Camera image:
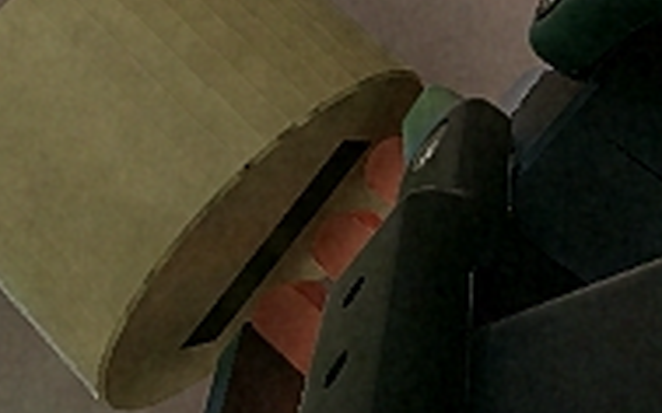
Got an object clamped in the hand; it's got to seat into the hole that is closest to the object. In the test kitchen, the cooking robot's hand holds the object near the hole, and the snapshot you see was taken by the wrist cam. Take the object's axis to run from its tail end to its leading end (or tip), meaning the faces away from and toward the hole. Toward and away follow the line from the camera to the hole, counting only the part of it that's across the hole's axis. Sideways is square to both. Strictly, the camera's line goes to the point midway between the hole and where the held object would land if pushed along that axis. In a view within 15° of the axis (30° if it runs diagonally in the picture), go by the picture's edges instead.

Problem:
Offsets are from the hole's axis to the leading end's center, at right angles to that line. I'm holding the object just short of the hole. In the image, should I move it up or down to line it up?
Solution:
down
